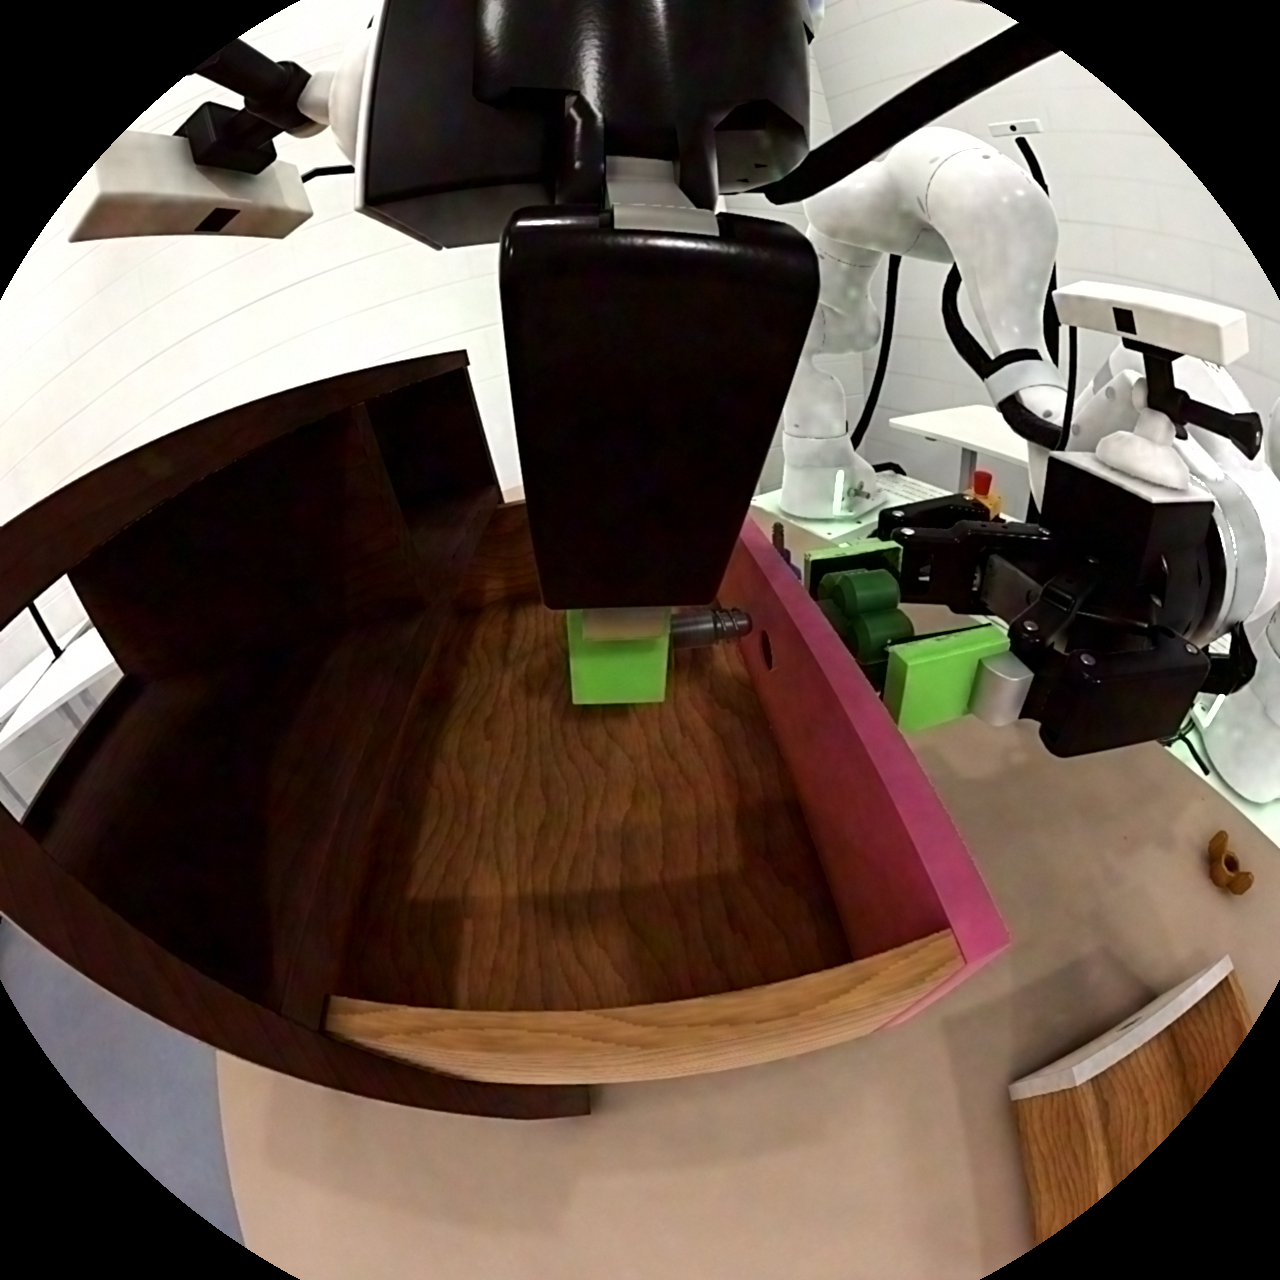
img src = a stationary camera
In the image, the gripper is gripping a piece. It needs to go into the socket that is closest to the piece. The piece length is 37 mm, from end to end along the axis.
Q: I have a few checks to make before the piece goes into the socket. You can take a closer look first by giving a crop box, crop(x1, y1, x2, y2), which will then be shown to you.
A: crop(580, 510, 790, 720)
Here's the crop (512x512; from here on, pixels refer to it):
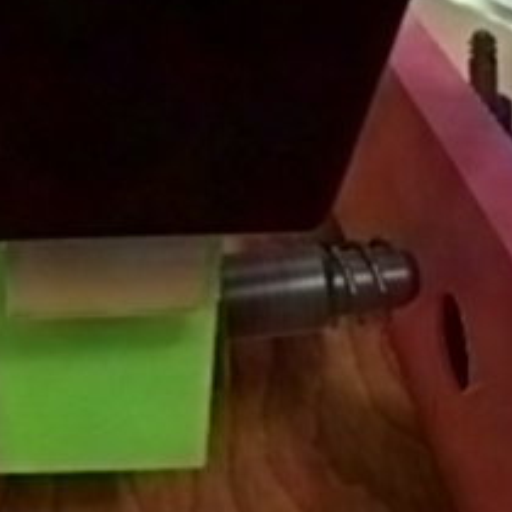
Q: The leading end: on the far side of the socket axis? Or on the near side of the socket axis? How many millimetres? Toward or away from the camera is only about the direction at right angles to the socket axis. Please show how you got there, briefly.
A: Leading end at (415, 275), socket at (451, 341)
Gap along the axis ≈ 4.3 mm
Pushed straight in, it lands at (451, 269)
Its miss has a component of 11.1 px to the near side
Scale that way ≈ 2.06 px/mm
Offset = 11.1 / 2.06 = 5.4 mm
=> near side, 5.4 mm
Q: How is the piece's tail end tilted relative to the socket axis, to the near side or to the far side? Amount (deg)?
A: near side, 3 degrees
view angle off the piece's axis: 75 degrees
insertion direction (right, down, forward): [0.99, -0.16, -0.01]
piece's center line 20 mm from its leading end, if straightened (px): (241, 302)
